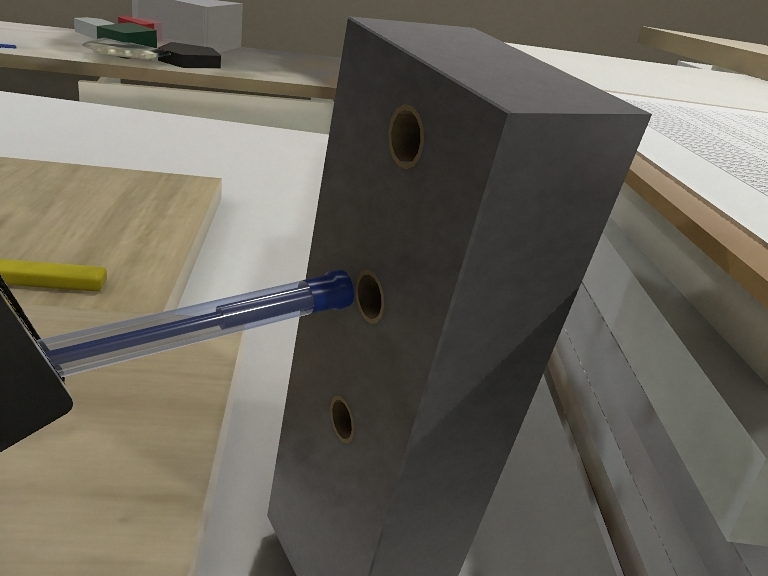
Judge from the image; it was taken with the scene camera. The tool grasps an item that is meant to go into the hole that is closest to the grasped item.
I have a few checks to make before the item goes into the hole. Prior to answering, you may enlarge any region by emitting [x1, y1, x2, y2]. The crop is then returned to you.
[220, 190, 420, 390]
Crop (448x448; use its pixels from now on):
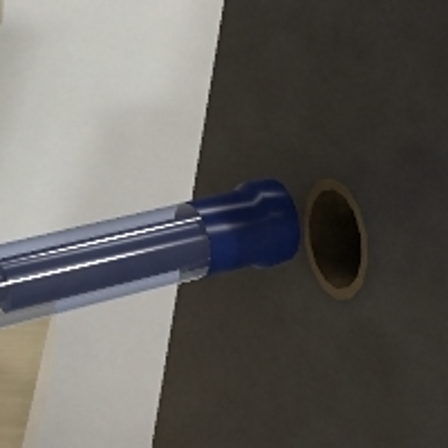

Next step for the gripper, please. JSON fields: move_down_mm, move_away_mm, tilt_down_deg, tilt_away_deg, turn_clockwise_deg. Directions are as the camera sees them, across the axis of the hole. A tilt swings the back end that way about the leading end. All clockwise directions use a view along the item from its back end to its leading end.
{"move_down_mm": 2.9, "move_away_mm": -1.1, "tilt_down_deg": -5, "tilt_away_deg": 0, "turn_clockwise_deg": 0}

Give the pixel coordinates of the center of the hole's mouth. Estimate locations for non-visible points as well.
(334, 239)

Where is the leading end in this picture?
(278, 219)

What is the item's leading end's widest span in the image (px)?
85 px

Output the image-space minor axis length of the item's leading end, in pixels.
40 px

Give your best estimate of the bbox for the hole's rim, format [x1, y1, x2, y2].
[309, 189, 361, 288]

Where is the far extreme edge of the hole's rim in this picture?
(310, 242)

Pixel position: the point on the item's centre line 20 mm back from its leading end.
(99, 262)

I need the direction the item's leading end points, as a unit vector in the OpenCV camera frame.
[0.83, -0.21, 0.52]

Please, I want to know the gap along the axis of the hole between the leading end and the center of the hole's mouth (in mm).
5.7 mm

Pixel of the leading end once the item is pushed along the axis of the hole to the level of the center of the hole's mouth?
(325, 212)
